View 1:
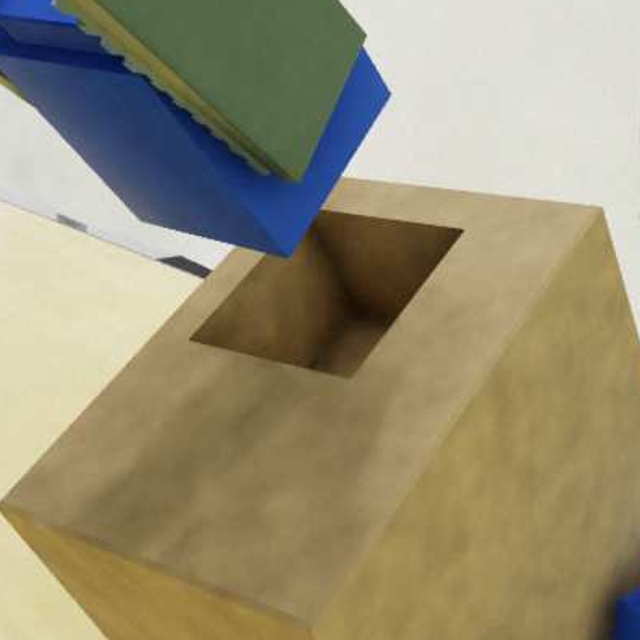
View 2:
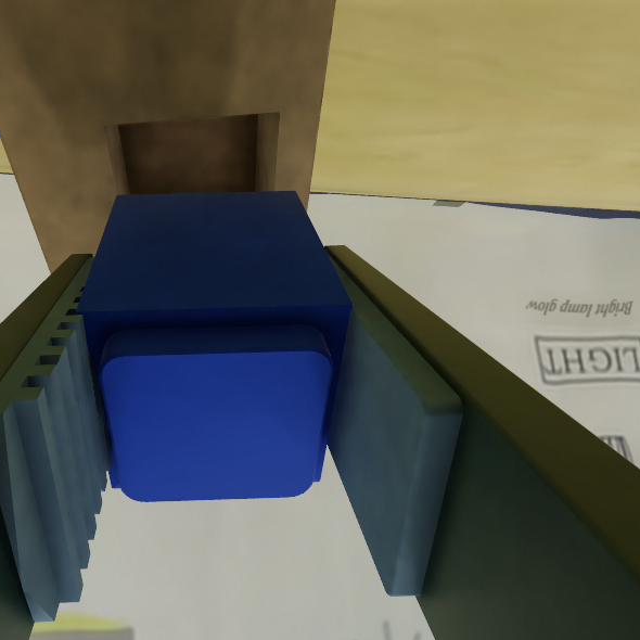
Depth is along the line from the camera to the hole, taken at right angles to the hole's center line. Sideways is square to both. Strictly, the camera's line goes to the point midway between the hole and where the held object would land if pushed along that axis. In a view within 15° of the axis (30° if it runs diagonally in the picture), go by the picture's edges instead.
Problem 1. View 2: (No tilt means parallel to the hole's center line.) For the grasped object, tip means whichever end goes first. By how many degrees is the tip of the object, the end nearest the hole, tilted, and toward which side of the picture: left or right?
2° to the right
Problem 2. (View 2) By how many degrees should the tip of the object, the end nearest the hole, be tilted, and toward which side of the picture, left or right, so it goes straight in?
2° to the left
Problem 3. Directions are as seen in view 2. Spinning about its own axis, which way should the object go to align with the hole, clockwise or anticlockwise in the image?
It should go anticlockwise.
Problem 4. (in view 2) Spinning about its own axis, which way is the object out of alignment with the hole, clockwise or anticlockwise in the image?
It's out clockwise.
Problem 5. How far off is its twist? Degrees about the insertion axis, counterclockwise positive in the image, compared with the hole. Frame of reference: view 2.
-2
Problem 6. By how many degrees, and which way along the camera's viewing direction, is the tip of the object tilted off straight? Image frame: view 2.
13° away from the camera
